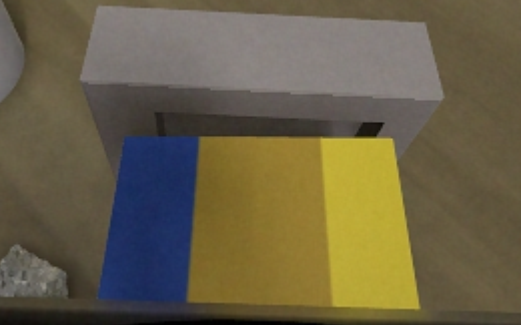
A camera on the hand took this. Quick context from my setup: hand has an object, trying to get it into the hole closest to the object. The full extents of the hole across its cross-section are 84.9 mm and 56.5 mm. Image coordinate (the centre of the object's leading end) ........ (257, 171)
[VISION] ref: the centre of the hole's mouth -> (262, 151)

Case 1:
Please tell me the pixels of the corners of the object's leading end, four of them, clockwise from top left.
(124, 136), (392, 138), (363, 199), (155, 196)
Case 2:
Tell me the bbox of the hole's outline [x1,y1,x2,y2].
[154, 111, 385, 182]
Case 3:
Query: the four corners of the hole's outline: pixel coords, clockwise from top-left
(154, 111), (385, 122), (348, 182), (163, 174)
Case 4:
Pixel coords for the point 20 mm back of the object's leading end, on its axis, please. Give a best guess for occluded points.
(256, 227)
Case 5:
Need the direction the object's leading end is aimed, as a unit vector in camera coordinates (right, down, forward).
[0.04, -0.83, 0.56]
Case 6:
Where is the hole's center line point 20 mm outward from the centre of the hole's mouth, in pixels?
(263, 198)
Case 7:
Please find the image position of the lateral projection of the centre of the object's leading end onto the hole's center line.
(263, 193)
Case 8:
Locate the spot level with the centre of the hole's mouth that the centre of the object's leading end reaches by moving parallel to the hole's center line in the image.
(257, 126)
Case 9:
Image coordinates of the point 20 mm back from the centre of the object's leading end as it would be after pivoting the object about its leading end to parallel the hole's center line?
(257, 227)
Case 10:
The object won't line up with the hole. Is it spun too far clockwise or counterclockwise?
It's spun 6° too far counterclockwise.
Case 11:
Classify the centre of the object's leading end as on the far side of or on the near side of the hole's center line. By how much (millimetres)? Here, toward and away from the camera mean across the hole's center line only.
Near side, 21.2 mm
